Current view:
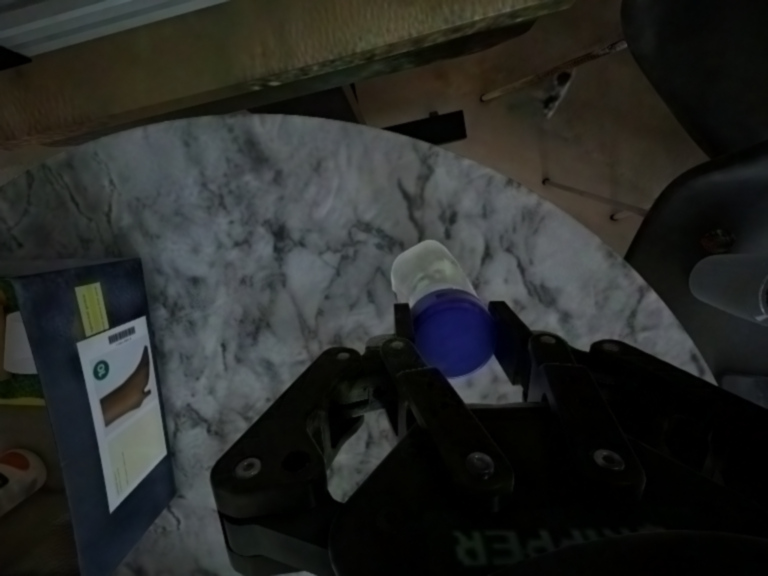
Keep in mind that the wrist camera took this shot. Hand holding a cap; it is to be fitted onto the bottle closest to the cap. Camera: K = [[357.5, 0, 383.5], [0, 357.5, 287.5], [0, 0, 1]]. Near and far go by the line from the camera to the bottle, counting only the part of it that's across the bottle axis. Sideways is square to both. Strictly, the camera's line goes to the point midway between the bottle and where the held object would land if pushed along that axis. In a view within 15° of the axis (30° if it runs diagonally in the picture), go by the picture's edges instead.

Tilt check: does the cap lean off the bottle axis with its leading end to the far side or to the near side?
Near side
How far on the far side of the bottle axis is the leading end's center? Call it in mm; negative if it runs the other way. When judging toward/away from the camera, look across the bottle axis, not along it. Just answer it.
-6
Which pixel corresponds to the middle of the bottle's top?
(442, 316)
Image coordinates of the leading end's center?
(446, 325)
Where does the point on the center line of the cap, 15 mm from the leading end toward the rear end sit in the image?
(452, 341)
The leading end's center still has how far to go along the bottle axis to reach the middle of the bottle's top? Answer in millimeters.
35 mm
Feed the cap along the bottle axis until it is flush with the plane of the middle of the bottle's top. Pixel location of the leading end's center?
(439, 307)
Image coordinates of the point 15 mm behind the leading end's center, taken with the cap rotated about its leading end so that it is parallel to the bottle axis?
(450, 336)
